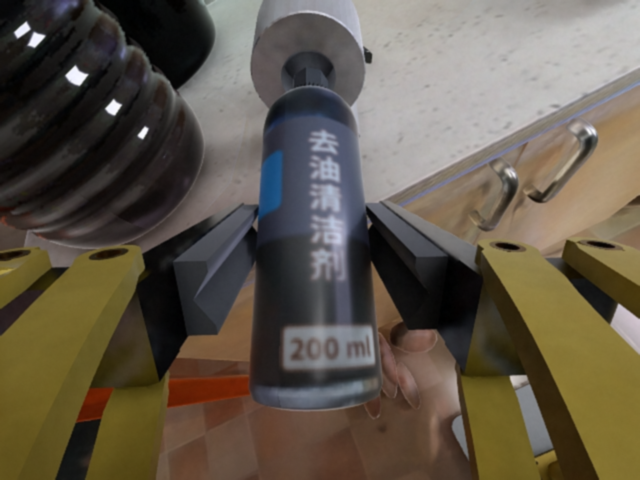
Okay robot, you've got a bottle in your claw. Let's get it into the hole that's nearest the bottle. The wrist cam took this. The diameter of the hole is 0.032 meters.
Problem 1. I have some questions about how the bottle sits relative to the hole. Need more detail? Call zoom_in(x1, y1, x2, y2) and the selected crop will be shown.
zoom_in(200, 50, 450, 300)
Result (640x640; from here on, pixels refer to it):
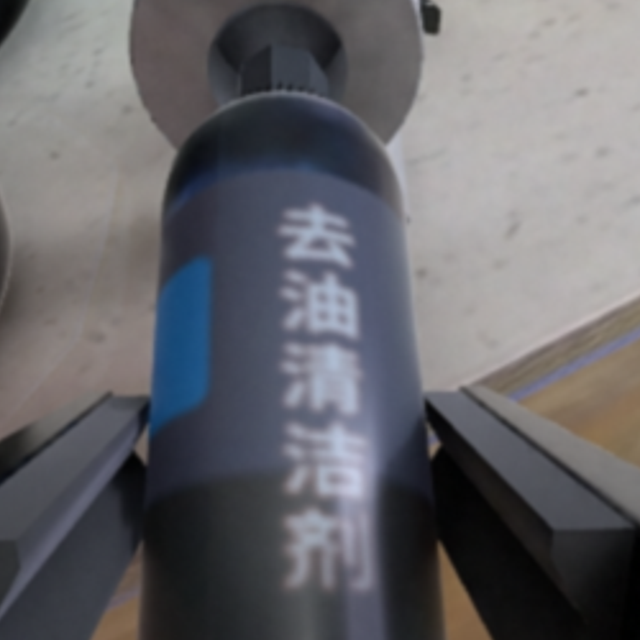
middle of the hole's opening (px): (277, 74)
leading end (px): (281, 87)
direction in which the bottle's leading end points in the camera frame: [-0.03, -0.94, 0.35]
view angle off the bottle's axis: 39.7°
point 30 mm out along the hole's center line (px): (277, 166)
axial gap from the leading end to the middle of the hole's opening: 4.8 mm
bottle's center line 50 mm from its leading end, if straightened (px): (282, 254)
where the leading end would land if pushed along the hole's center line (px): (281, 73)
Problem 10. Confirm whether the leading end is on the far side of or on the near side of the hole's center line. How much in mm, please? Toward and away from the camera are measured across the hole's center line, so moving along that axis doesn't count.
near side, 0.2 mm
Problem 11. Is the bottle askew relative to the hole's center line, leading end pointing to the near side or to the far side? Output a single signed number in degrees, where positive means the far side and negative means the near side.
-5.7
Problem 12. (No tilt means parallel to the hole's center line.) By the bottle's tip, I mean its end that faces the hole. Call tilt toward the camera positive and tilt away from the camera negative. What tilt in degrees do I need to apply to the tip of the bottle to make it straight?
-5.7°
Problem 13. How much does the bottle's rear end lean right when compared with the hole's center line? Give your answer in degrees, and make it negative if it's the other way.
0.6
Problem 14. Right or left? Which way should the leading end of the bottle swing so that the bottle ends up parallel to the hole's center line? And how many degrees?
right, 0.6°
